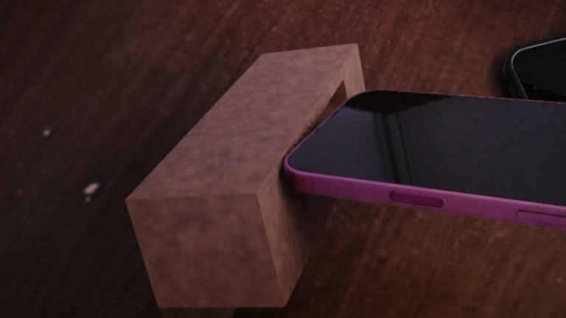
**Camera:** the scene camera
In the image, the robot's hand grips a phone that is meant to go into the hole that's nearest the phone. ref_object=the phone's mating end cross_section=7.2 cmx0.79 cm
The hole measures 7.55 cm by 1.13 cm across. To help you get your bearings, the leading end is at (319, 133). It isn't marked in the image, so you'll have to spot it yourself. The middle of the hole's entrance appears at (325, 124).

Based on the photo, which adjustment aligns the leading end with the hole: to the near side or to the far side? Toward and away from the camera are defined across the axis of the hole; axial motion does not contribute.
Far side

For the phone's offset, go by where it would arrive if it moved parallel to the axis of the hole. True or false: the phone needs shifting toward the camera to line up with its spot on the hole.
False

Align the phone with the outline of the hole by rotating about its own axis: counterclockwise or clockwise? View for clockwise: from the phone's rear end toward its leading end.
Clockwise

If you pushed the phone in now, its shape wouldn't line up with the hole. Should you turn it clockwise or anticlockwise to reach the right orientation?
Turn it clockwise.

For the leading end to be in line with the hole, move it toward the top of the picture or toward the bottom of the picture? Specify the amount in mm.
Up, 3 mm

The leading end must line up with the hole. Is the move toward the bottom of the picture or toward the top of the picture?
Up

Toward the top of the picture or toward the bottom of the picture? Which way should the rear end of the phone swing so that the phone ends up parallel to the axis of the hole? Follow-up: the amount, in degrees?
Up, 9 degrees

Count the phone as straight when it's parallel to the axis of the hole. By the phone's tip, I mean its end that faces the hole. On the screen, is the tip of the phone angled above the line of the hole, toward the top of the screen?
Yes

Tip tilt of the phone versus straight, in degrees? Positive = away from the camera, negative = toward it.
+10°

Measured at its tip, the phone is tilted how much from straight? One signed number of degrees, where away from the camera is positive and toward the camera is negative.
+10°
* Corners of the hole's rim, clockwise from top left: (343, 78), (348, 102), (303, 178), (297, 151)
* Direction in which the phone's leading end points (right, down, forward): [-0.86, -0.11, 0.50]
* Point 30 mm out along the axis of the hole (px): (398, 118)
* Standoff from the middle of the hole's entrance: 6 mm
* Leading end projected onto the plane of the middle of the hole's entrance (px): (304, 134)
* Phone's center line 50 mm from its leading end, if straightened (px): (455, 123)
